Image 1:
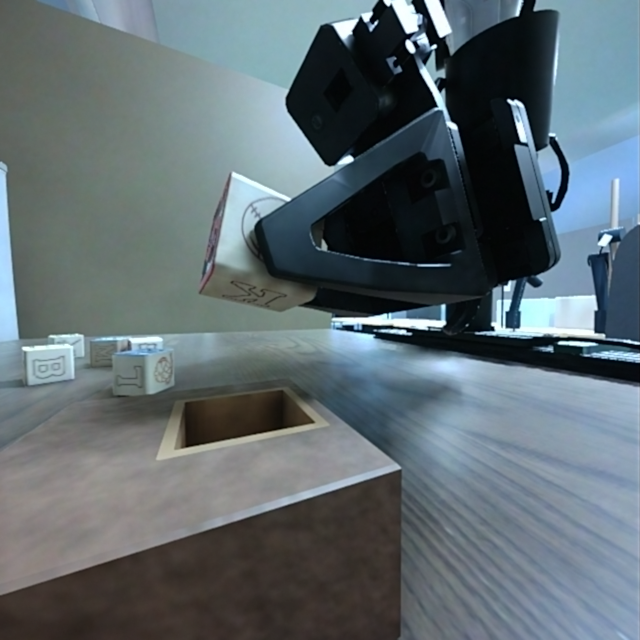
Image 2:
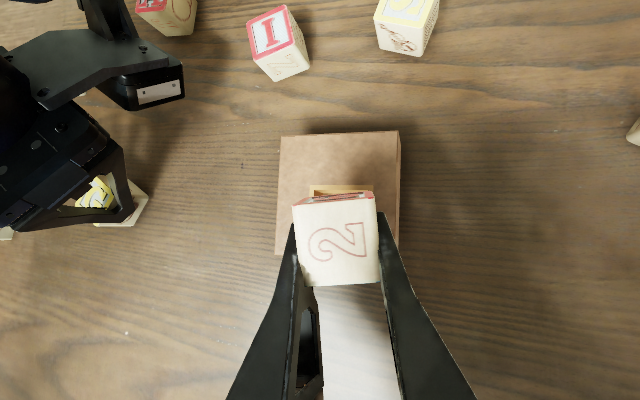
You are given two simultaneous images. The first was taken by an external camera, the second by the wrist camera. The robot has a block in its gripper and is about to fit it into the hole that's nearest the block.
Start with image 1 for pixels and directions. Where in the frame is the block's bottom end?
(253, 297)

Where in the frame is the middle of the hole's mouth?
(243, 411)

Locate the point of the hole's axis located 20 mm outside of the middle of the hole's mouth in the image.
(242, 341)

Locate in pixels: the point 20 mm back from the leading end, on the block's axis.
(262, 240)

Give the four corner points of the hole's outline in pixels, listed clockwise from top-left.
(184, 402), (282, 389), (316, 423), (173, 450)

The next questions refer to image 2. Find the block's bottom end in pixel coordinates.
(341, 227)

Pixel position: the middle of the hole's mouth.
(339, 218)

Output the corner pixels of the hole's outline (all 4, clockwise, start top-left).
(314, 189), (368, 190), (366, 248), (311, 245)

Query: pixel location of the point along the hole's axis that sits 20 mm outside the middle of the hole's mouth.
(329, 217)

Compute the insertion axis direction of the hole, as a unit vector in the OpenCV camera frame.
[0.30, 0.09, 0.95]

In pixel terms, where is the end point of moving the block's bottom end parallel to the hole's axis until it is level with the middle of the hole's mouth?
(355, 227)

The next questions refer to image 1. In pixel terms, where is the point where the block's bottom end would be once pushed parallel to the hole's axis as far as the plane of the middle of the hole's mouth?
(254, 399)

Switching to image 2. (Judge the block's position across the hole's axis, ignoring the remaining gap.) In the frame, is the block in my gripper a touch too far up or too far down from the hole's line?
down

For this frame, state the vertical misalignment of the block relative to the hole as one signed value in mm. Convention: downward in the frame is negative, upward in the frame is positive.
-5.2 mm

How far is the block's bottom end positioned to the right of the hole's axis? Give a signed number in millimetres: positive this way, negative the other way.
9.0

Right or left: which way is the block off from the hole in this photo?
It's off to the right.

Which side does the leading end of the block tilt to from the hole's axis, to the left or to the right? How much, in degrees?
9.6 deg left

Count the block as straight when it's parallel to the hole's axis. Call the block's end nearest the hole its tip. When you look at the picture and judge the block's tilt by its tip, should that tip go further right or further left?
The tip should go further right.

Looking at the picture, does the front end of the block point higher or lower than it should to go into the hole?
higher

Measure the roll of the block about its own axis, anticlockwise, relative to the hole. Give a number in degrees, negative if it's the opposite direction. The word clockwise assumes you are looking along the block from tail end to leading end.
6.9

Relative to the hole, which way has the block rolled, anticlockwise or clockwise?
anticlockwise

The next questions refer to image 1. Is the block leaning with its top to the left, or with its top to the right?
Top to the right

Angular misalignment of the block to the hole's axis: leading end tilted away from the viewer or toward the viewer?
toward

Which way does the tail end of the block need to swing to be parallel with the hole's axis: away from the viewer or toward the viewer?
toward
